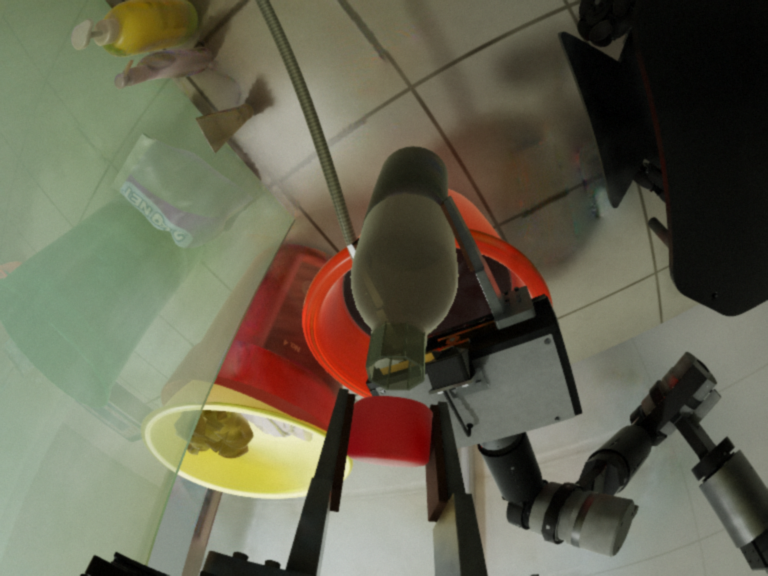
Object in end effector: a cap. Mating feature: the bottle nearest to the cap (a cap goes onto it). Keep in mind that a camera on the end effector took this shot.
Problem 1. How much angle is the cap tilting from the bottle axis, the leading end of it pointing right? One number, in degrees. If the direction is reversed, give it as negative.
+1

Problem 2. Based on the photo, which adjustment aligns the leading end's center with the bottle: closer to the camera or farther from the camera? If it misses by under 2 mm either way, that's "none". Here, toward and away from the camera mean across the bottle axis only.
none

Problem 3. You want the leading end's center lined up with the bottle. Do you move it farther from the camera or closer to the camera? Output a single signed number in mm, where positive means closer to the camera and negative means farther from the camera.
+1

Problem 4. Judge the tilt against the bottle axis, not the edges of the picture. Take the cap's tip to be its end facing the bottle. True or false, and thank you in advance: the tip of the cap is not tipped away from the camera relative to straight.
True

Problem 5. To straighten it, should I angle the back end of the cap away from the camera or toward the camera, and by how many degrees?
Toward the camera, 18 degrees
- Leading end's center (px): (393, 406)
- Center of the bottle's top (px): (395, 374)
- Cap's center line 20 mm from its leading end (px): (387, 455)
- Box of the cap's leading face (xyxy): [355, 394, 431, 415]
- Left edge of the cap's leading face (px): (354, 401)
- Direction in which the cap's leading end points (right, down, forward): [0.11, -0.83, 0.55]
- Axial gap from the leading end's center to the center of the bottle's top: 16 mm
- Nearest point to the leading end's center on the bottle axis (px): (392, 405)
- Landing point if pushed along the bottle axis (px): (395, 375)
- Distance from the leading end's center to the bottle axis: 1 mm
